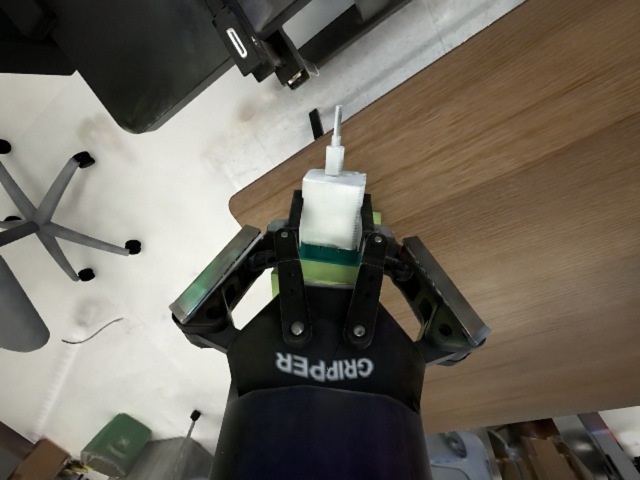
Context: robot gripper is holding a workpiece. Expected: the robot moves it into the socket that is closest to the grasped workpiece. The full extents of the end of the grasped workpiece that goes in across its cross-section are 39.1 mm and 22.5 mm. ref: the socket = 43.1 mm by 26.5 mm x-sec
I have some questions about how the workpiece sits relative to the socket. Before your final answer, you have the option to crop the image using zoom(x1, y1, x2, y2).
zoom(210, 80, 430, 300)
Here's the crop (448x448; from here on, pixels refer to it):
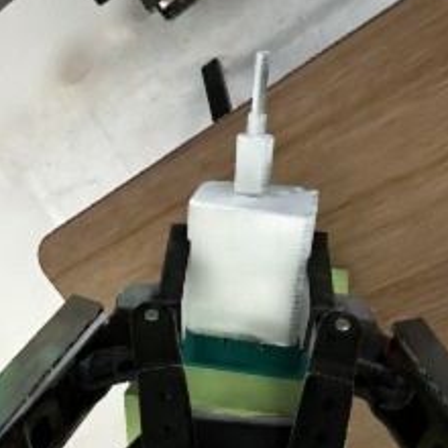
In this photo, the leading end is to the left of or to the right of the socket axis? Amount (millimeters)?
0 mm
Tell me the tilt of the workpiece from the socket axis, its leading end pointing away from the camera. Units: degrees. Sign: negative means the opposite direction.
5.3
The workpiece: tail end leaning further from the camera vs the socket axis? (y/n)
No
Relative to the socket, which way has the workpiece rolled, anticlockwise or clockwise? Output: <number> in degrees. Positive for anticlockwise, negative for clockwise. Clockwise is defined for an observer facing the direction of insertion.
1.2
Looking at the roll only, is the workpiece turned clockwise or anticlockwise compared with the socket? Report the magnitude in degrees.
Anticlockwise, 1.2°
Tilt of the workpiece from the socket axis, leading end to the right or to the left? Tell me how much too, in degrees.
Left, 1.5°
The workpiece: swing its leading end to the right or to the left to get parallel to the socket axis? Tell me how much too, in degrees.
Right, 1.5°
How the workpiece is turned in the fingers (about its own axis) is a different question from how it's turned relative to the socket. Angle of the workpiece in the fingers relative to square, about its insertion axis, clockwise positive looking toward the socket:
+7.1°
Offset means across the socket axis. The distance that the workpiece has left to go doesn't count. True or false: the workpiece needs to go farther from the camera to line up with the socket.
False
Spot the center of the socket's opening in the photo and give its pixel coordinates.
(243, 348)
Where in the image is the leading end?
(243, 343)
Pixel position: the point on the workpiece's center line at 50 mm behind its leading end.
(252, 215)
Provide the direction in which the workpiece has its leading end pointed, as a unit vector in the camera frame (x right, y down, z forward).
[-0.04, 0.83, 0.56]
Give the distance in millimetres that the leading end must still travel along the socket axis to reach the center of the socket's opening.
1 mm
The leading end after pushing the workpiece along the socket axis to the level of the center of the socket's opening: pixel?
(243, 345)
